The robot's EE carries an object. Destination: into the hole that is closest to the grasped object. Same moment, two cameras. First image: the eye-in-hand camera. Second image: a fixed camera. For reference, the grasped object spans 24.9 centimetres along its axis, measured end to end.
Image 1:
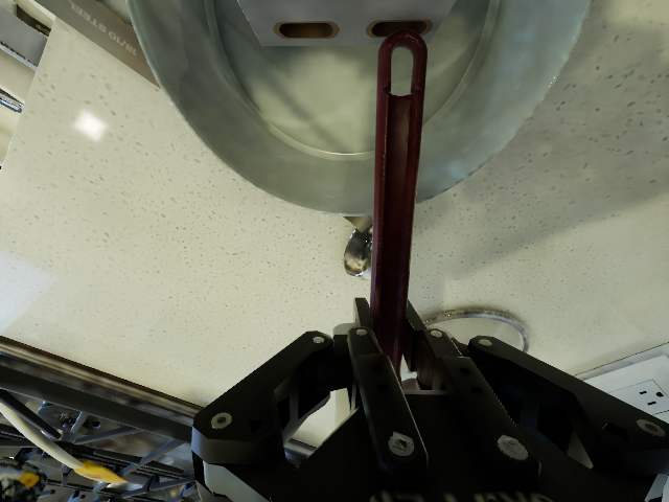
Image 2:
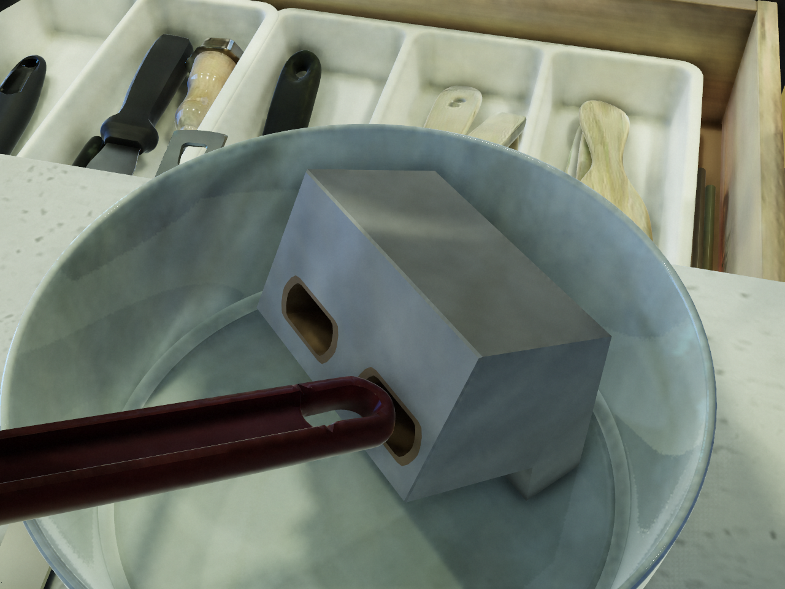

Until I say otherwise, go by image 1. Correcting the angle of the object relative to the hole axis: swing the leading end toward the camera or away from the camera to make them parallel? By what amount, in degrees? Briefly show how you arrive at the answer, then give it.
If it were straight, the object would be seen about 66° from end-on
It's seen about 67° from end-on
Its back end leans 67 - 66 = 1° away from the camera, so its leading end points toward the camera
So: 1 deg away
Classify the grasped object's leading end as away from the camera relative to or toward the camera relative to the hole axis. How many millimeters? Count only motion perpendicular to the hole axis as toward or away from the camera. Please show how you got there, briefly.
Image 1: leading end at (403, 30), hole at (398, 29)
Image 2: leading end at (387, 406), hole at (386, 415)
Let g be the gap along the axis, d the offset away from image 1's camera, and s the offset to the right in image 1
s ≈ 2.1 mm
In image 1 it looks 0.6 mm out along the axis: 0.91 g + 0.41 d = 0.6
In image 2 it looks -2.1 mm across the axis (down is positive): 0.78 d + 0.63 s = -2.1
Solving: g = 2.6 mm, d = -4.4 mm
So: 4.4 mm toward
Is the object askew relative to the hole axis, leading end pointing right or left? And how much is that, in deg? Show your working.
Leading end at (403, 30)
50 mm back along its center line: (396, 159)
If it were straight, that would be at (399, 159)
The difference has a component of 2.7 px left
At about 2.31 px/mm, that's 2.7 / 2.31 = 1.2 mm
Its back end leans asin(1.2 / 50) = 1° that way, so its leading end points right
So: 1 deg right
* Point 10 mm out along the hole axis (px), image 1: (397, 55)
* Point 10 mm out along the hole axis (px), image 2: (354, 421)
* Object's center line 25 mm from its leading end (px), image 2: (302, 421)
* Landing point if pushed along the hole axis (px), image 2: (395, 405)
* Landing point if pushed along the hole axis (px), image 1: (404, 22)
